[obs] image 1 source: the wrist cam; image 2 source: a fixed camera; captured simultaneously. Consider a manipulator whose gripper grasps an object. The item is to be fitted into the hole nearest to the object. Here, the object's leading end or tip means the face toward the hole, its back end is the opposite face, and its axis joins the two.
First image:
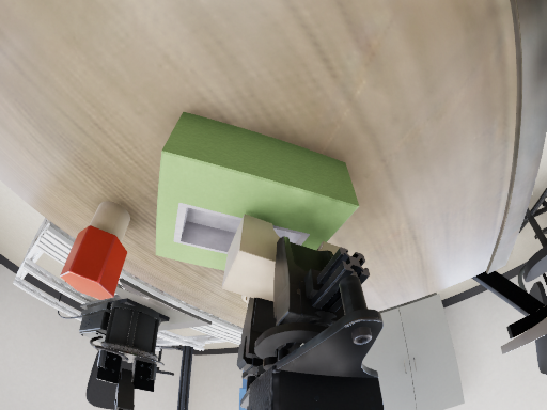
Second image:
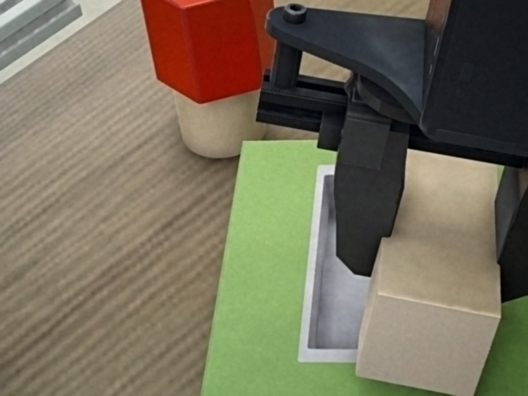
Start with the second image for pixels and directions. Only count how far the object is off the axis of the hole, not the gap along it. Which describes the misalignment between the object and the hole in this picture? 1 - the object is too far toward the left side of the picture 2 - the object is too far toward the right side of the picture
2
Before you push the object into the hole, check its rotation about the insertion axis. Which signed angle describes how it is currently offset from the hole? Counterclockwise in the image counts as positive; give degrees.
-2°
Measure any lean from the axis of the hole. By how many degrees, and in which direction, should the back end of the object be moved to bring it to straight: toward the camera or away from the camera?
6°, toward the camera
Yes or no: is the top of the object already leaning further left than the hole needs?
no
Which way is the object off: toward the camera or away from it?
Toward the camera, 27.4 mm.
